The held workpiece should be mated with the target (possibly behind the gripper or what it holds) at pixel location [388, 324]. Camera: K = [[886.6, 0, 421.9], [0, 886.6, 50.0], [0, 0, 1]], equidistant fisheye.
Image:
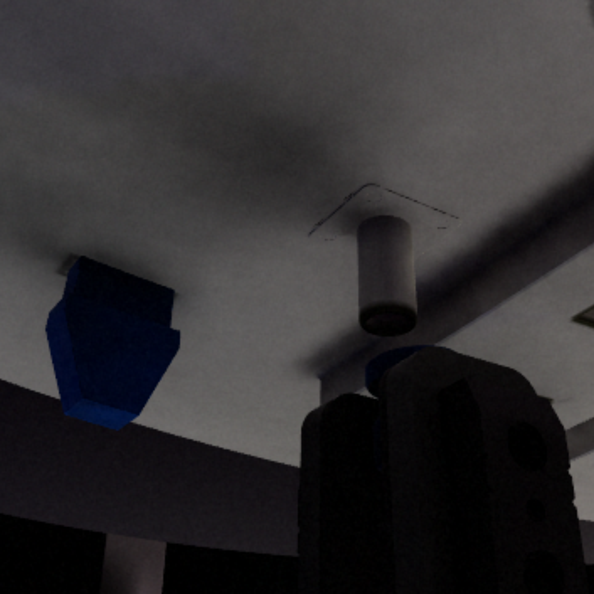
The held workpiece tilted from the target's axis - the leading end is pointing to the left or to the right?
left

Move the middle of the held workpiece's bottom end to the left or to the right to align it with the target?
left

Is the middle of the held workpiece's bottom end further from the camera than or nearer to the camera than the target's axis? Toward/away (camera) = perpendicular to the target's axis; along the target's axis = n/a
further

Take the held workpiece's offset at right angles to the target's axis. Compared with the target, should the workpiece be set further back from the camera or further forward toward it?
Further forward

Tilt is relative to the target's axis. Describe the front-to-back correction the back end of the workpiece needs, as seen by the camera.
Leaning toward the camera

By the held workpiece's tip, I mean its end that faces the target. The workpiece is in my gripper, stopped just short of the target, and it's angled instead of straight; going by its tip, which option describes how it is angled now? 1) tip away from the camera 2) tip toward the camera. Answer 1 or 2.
2

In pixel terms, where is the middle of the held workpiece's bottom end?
(414, 363)

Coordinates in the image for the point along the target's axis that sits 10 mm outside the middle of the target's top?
(390, 386)

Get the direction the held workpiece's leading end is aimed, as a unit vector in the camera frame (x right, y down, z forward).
[-0.09, -0.73, 0.68]

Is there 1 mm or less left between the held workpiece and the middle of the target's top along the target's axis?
no

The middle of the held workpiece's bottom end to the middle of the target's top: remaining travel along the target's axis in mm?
6 mm

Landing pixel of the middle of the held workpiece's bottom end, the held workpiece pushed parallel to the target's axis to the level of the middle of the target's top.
(412, 326)
